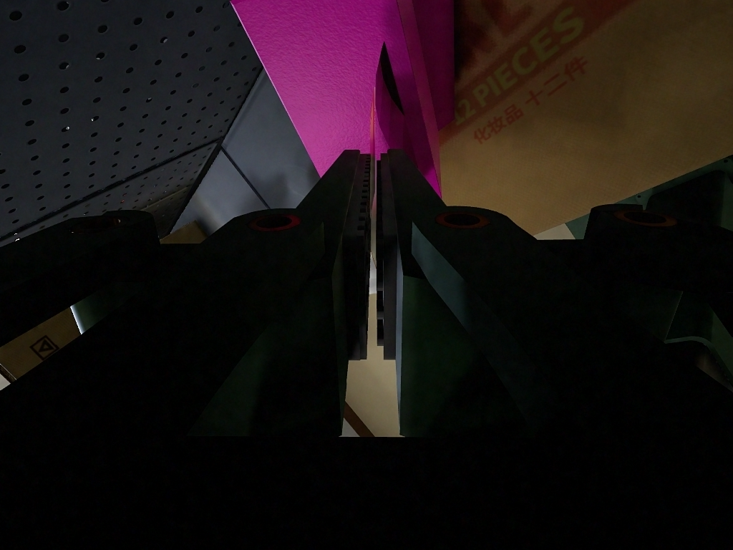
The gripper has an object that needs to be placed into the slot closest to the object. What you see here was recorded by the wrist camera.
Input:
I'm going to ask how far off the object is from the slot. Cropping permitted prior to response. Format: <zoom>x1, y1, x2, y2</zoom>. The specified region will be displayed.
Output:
<zoom>210, 0, 550, 340</zoom>
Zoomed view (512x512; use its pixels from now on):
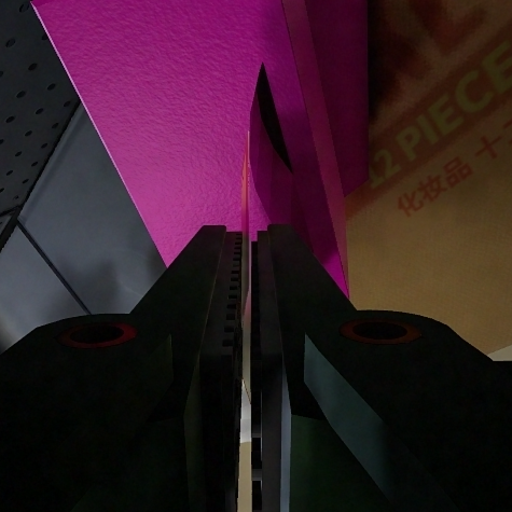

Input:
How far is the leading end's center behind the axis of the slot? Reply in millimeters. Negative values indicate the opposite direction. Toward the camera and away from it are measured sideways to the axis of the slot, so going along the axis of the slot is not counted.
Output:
10

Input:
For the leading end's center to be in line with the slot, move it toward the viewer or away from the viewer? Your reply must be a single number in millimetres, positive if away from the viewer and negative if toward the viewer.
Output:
-10

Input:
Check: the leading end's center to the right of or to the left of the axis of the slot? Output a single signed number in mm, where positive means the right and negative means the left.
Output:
-2

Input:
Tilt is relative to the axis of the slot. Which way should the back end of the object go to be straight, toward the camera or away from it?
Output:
Away from the camera, by 4°.

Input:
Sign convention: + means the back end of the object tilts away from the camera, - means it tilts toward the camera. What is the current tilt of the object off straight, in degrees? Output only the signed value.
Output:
-4

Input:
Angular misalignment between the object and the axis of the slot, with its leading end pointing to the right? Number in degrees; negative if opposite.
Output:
-3

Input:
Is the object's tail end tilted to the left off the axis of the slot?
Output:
No
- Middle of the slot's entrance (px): (274, 184)
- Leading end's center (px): (265, 235)
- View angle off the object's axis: 35°
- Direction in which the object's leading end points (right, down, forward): [0.01, -0.77, 0.63]
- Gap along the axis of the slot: 6 mm
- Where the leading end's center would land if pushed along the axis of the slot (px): (266, 219)
